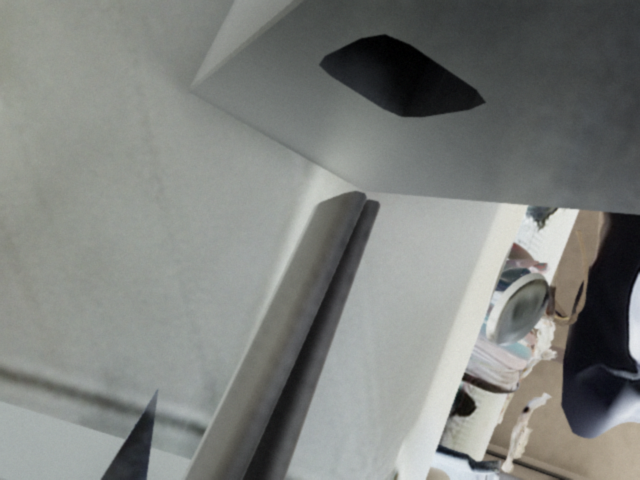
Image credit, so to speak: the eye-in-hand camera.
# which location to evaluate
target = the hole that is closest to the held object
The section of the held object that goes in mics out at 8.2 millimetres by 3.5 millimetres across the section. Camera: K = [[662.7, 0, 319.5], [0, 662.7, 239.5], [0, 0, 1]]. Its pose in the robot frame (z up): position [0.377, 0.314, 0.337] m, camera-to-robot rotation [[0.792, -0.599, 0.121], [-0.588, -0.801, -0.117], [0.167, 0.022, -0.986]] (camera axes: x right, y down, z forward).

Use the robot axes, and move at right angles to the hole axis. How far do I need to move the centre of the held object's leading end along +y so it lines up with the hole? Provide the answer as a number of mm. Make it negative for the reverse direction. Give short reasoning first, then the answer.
Move right ≈ -0.8 mm, along [0.44, -0.88, 0.16]
Move farther from the camera ≈ -8.2 mm, along [0.07, -0.15, -0.99]
y: -0.8 × -0.88 + -8.2 × -0.15 = 1.9 mm
Answer: +1.9
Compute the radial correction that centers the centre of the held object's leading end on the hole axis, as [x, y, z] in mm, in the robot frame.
[-1.0, 1.9, 8.0]
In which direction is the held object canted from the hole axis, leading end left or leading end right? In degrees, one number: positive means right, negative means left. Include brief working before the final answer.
Leading end at x=345, y=205
10 mm back along its center line: x=295, y=326
If it were straight, that would be at x=286, y=324
The difference has a component of 8.4 px right
At about 13.61 px/mm, that's 8.4 / 13.61 = 0.6 mm
Its back end leans asin(0.6 / 10) = 3° that way, so its leading end points left
Answer: -3
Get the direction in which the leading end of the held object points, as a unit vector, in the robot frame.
[0.86, 0.46, -0.23]
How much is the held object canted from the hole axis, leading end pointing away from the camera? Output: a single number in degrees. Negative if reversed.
+13
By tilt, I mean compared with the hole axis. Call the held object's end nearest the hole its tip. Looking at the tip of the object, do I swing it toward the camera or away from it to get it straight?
Toward
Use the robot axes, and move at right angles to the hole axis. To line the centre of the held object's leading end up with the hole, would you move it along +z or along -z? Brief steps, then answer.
Move right ≈ -0.8 mm, along [0.44, -0.88, 0.16]
Move farther from the camera ≈ -8.2 mm, along [0.07, -0.15, -0.99]
z: -0.8 × 0.16 + -8.2 × -0.99 = 8.0 mm
Answer: +z
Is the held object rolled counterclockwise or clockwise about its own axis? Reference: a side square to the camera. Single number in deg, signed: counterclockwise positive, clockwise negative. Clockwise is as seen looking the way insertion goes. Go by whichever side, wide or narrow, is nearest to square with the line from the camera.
-21
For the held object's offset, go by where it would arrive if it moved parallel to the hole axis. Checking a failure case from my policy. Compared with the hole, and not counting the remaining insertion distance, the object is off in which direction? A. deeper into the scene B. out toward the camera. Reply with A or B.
A
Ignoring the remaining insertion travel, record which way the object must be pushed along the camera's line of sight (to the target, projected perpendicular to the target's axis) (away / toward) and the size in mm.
Toward, 8.2 mm
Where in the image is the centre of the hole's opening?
x=394, y=81
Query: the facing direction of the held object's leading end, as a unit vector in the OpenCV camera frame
[0.37, -0.88, 0.28]
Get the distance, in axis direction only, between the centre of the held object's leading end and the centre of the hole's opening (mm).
7.6 mm
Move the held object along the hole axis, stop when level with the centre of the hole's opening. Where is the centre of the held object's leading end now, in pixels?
x=389, y=117
